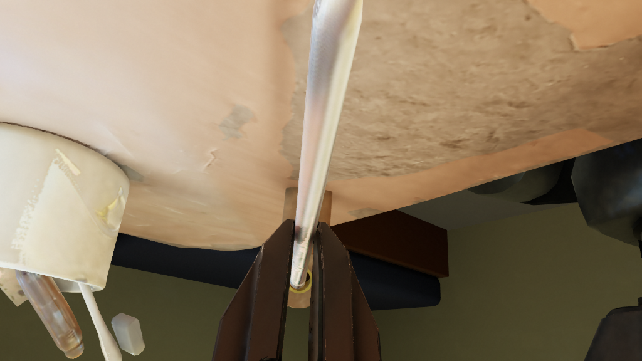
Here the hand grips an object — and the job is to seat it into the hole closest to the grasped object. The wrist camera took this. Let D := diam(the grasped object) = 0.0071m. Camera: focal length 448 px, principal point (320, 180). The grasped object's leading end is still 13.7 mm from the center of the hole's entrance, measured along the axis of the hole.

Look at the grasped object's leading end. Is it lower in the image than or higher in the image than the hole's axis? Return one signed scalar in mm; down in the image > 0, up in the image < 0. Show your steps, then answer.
Leading end at (297, 281), hole at (299, 279)
Gap along the axis ≈ 13.7 mm
Pushed straight in, it lands at (299, 276)
Its miss has a component of 3.1 px up in the image
Scale that way ≈ 2.03 px/mm
Offset = 3.1 / 2.03 = 1.5 mm
Answer: -1.5
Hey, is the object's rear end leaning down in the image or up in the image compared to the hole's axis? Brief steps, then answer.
Leading end at (297, 281)
50 mm back along its center line: (302, 250)
If it were straight, that would be at (290, 305)
The difference has a component of 52.9 px up in the image
At about 2.8 px/mm, that's 52.9 / 2.8 = 18.9 mm
Its rear end leans asin(18.9 / 50) = 22° that way, so its leading end points down in the image
Answer: up
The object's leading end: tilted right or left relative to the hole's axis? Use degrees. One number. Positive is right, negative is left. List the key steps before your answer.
Leading end at (297, 281)
50 mm back along its center line: (302, 250)
If it were straight, that would be at (290, 305)
The difference has a component of 11.3 px right
At about 2.77 px/mm, that's 11.3 / 2.77 = 4.1 mm
Its rear end leans asin(4.1 / 50) = 5° that way, so its leading end points left
Answer: -5
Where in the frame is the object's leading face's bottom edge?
(297, 288)
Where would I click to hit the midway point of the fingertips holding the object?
(305, 225)
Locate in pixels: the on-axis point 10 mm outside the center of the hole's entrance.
(298, 283)
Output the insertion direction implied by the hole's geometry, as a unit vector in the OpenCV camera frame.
[0.00, 0.05, 1.00]
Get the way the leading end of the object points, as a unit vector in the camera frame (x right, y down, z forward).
[-0.08, 0.43, 0.90]
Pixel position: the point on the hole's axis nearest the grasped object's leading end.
(297, 284)
